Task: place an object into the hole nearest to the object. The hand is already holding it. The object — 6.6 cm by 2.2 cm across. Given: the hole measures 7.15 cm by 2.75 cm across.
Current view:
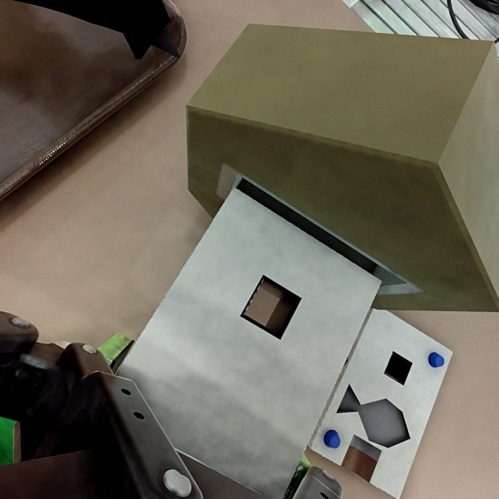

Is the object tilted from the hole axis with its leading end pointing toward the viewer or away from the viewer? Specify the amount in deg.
Toward, 1 degree
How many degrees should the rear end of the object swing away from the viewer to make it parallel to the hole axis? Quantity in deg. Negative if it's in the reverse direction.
-1
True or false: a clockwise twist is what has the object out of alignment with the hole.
True
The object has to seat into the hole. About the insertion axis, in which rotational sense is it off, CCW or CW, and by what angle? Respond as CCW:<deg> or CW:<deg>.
CW:2
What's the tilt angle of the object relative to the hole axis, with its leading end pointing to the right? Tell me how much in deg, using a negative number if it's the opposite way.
-1
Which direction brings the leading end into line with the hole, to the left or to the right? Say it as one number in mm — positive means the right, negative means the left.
3.0
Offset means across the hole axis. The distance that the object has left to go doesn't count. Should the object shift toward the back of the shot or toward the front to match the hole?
Toward the front
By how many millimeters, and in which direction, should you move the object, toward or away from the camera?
3.8 mm toward the camera
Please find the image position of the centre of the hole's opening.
(309, 238)
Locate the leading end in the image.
(299, 240)
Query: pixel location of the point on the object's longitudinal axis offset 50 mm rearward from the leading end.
(237, 354)
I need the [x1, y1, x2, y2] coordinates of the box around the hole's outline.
[227, 173, 407, 287]
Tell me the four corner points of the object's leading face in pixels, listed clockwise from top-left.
(234, 186), (382, 280), (352, 283), (226, 204)
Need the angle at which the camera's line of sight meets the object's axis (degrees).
71 degrees
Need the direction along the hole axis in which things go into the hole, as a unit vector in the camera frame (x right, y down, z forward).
[0.50, -0.83, 0.25]
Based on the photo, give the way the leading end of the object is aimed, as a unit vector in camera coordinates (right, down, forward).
[0.49, -0.84, 0.23]
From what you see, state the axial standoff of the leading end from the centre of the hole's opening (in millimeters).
1.3 mm
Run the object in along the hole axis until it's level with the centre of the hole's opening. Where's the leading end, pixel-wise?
(301, 237)
